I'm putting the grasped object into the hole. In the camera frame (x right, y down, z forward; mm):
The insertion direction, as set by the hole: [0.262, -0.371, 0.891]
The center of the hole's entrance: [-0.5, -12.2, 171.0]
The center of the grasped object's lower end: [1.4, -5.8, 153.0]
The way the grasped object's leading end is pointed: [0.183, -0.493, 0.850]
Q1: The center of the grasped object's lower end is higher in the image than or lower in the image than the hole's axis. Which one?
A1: Higher
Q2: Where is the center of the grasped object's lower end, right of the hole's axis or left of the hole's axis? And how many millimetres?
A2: 7 mm right
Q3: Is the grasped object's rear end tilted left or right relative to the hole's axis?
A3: Right
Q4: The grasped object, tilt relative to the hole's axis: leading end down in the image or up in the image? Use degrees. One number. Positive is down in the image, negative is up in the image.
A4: -7
